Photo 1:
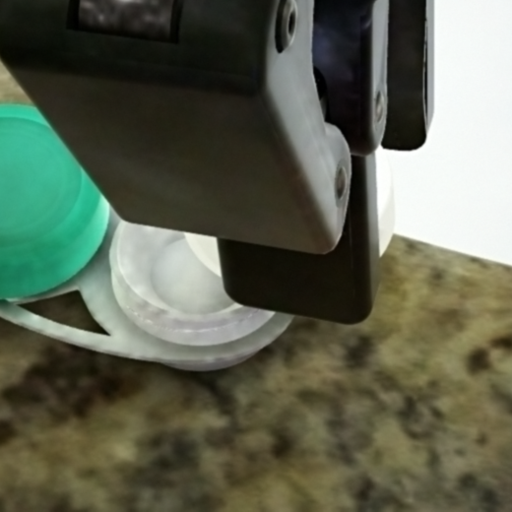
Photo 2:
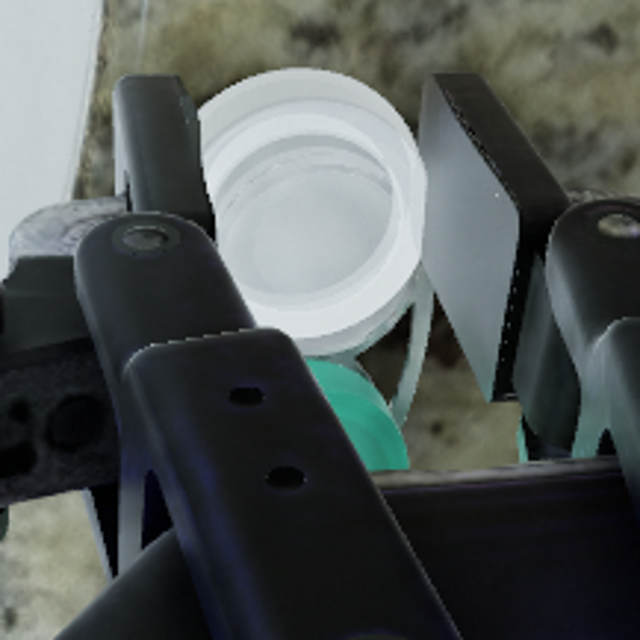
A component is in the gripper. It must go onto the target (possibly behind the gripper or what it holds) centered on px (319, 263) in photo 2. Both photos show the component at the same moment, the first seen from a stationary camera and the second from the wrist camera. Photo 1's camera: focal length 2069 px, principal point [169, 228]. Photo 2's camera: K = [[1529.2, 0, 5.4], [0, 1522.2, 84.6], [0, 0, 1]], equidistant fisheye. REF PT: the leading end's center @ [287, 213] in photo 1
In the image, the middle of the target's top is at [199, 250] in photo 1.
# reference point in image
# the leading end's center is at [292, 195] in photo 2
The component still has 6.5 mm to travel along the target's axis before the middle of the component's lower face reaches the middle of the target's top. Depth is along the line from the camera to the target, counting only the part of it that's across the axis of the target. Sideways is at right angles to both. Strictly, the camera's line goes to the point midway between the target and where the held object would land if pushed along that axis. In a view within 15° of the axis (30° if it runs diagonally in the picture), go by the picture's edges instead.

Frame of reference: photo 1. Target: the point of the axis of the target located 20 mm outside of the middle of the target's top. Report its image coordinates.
[198, 161]
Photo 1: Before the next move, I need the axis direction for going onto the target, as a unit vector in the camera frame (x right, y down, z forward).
[0.02, 0.65, 0.76]
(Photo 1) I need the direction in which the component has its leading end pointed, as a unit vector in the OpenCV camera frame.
[0.02, 0.65, 0.76]
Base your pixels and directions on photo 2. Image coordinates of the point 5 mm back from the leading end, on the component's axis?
[299, 211]
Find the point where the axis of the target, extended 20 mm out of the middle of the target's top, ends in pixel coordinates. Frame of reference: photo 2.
[351, 335]
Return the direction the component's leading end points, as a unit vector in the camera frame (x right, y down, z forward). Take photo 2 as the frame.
[0.00, -0.32, 0.95]
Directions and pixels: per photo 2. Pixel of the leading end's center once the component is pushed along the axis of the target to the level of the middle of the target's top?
[282, 174]
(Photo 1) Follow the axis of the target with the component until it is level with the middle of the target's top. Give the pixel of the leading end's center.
[286, 241]
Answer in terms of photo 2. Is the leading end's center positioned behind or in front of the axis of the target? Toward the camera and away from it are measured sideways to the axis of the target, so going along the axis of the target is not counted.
In front
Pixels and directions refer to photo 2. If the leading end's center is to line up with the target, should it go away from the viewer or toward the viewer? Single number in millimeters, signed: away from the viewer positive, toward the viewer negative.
13.2
